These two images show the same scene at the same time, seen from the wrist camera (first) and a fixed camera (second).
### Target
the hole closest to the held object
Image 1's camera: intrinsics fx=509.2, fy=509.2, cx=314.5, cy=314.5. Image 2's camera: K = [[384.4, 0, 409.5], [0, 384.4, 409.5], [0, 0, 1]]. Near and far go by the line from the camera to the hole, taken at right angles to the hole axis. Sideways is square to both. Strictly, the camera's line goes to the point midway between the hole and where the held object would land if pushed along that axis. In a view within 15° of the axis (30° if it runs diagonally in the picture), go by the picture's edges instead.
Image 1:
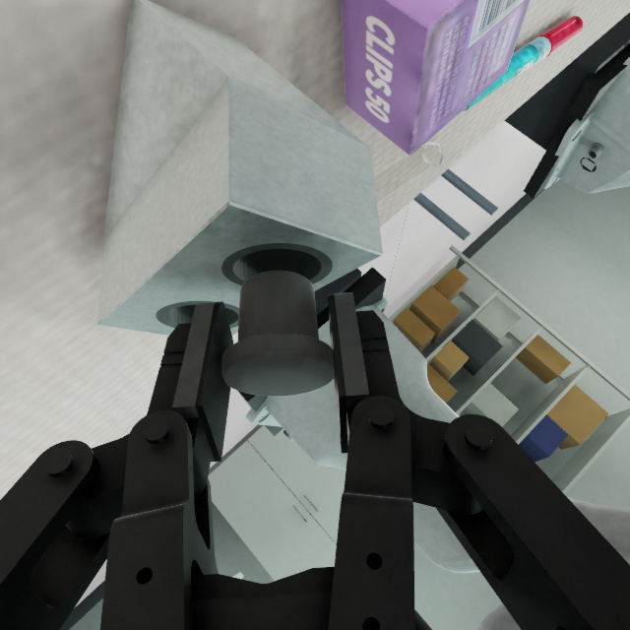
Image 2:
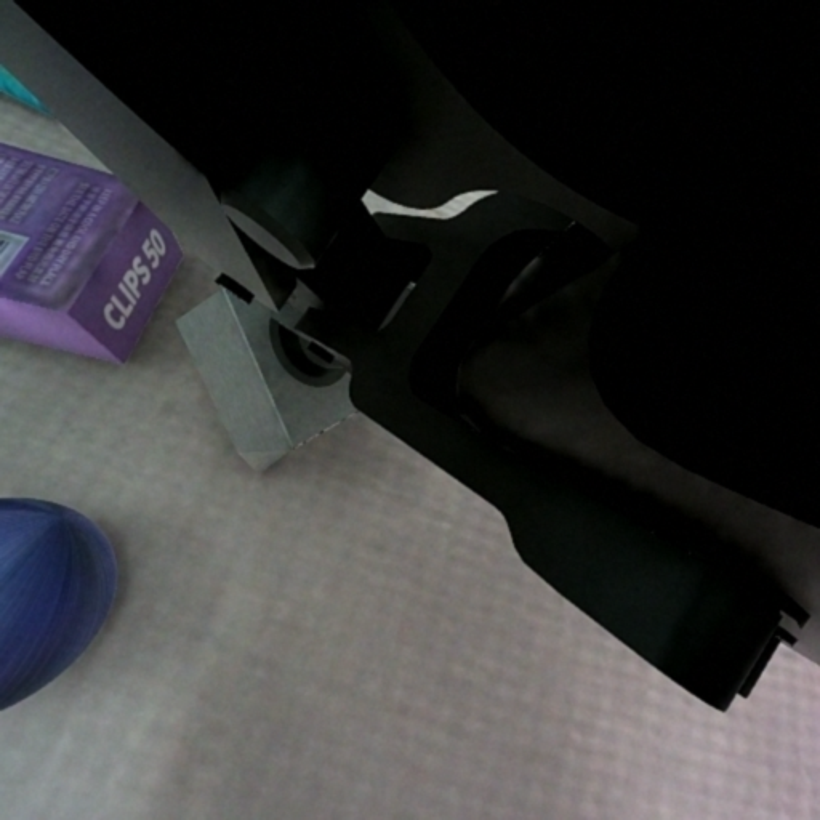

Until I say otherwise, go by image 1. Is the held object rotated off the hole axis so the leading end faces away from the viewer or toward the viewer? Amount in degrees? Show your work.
If it were straight, the held object would be seen about 67° from end-on
It's seen about 58° from end-on
Its back end leans 67 - 58 = 9° toward the viewer, so its leading end points away from the viewer
Answer: 9° away

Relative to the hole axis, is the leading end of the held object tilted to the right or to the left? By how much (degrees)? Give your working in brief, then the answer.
Leading end at (277, 288)
20 mm back along its center line: (278, 351)
If it were straight, that would be at (279, 355)
The difference has a component of 0.6 px to the left
At about 3.67 px/mm, that's 0.6 / 3.67 = 0.2 mm
Its back end leans asin(0.2 / 20) = 1° that way, so its leading end points to the right
Answer: 1° right

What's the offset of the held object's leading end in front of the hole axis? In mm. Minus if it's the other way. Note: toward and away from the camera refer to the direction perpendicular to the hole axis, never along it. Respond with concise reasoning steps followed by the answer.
Image 1: leading end at (277, 288), hole at (277, 269)
Image 2: leading end at (326, 335), hole at (314, 338)
Let g be the gap along the axis, d the offset away from image 1's camera, and s the offset to the right in image 1
s ≈ -0.3 mm
In image 1 it looks 5.6 mm out along the axis: 0.91 g + 0.42 d = 5.6
In image 2 it looks 0.3 mm across the axis (down is positive): -0.56 d - 0.83 s = 0.3
Solving: g = 6.2 mm, d = -0.1 mm
Answer: 0.1
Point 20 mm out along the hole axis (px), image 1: (279, 333)
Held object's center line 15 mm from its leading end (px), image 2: (355, 330)
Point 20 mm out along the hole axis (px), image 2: (354, 323)
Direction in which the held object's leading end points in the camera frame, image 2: [-0.70, -0.04, 0.71]
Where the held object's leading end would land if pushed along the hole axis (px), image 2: (315, 339)
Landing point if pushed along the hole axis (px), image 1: (276, 268)

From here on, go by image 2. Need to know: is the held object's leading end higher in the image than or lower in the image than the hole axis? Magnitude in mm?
0.3 mm lower
